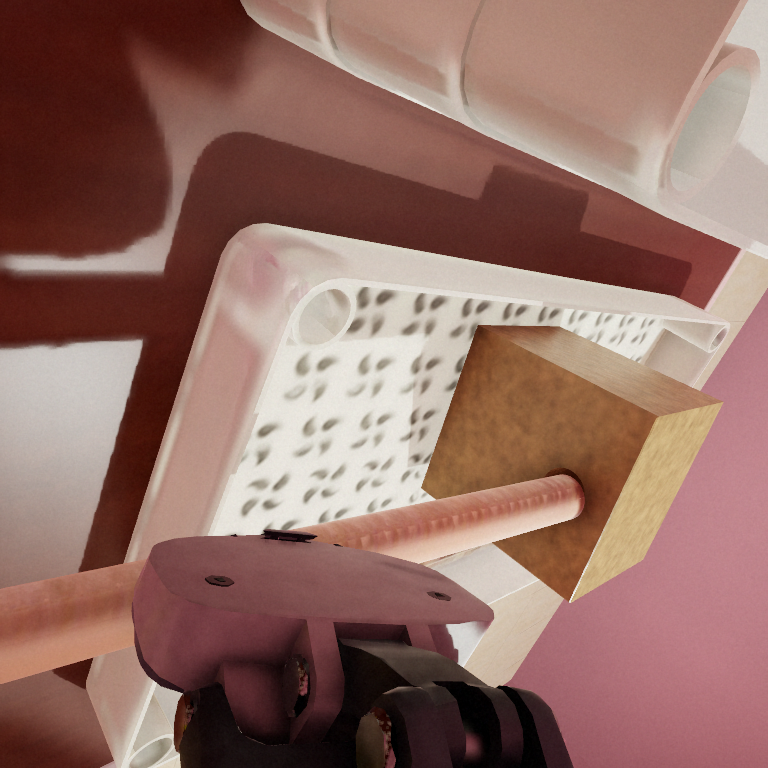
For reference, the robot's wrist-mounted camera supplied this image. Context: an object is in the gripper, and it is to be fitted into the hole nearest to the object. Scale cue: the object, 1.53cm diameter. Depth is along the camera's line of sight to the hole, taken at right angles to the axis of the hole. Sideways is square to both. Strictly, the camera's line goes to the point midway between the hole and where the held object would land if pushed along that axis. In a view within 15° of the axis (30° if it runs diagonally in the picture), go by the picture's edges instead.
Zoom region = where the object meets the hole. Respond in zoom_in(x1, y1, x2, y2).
zoom_in(450, 390, 650, 590)
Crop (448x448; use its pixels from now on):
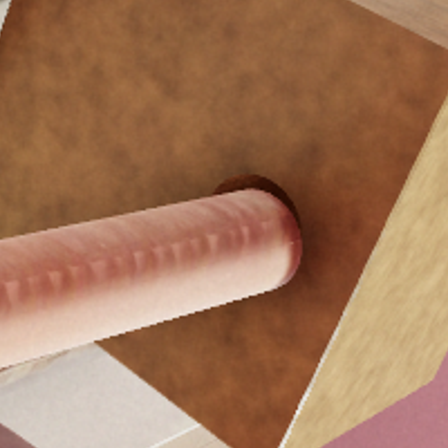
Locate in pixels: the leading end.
(256, 239)
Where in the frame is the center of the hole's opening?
(252, 226)
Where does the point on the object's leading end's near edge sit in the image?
(297, 225)
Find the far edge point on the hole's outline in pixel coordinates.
(210, 241)
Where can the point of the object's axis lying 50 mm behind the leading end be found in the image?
(38, 293)
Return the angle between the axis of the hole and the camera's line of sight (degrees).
31°
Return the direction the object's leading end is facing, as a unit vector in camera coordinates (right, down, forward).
[0.75, -0.02, 0.66]
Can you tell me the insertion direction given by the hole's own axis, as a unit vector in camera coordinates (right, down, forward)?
[0.70, -0.05, 0.71]
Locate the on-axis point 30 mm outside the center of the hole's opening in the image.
(145, 263)
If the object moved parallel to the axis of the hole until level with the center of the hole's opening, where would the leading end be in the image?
(266, 236)
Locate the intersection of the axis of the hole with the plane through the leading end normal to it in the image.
(243, 229)
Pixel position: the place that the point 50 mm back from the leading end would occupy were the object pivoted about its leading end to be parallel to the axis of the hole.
(61, 309)
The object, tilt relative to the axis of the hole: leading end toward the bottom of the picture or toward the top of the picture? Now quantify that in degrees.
Down, 3°
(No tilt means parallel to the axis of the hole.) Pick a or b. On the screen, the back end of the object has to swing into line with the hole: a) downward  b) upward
a
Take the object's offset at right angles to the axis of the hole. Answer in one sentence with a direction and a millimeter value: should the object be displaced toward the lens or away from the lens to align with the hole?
It should be displaced 2 mm away from the lens.
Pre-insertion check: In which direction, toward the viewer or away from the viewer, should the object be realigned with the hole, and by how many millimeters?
Away from the viewer, 2 mm
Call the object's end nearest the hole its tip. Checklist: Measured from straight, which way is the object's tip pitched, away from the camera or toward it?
The tip is pitched 3° toward the camera.
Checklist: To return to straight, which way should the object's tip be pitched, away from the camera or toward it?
The tip should be pitched 3° away from the camera.
